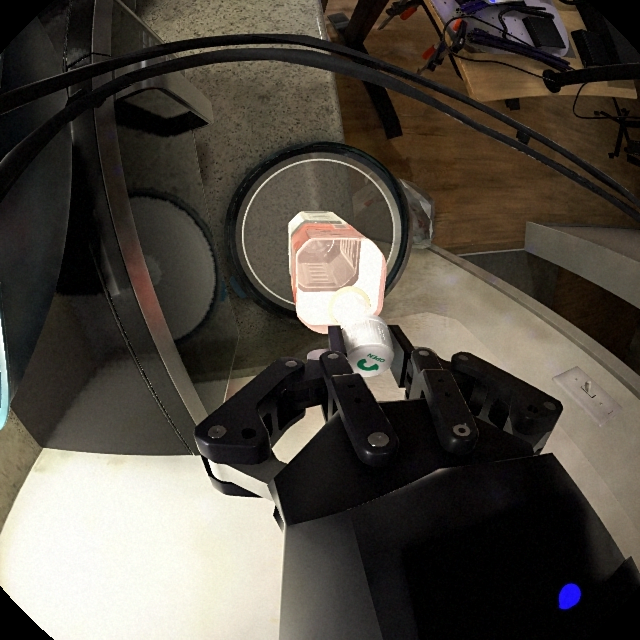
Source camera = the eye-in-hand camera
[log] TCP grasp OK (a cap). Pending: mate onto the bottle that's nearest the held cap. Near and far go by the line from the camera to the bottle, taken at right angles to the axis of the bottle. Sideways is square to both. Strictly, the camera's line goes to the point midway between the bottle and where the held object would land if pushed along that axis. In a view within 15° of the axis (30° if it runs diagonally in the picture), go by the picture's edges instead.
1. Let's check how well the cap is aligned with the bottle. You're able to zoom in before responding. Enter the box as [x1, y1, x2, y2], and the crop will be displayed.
[320, 280, 420, 380]
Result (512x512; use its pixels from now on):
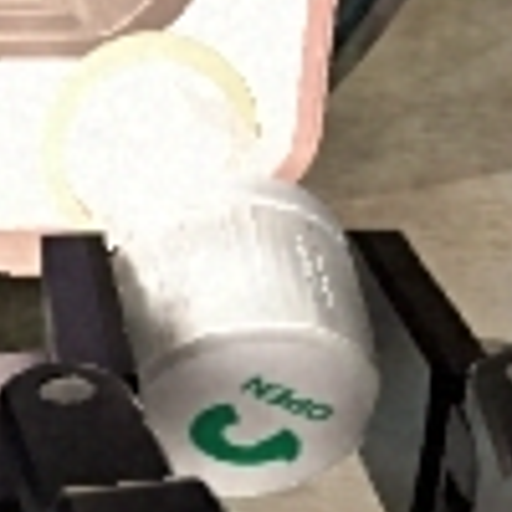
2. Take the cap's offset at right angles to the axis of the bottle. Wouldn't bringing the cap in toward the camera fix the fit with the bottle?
No
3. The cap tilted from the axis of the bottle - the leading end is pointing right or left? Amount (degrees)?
Right, 11.0 deg
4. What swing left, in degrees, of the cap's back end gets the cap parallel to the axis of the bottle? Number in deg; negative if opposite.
-11.0
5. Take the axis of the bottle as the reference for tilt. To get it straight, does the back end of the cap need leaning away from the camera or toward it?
Toward the camera
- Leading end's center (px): (215, 268)
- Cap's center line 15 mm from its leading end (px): (232, 364)
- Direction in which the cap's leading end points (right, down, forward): [-0.03, -0.68, 0.73]
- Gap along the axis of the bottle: 20 mm
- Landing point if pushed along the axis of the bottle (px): (178, 191)
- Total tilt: 16.2 deg
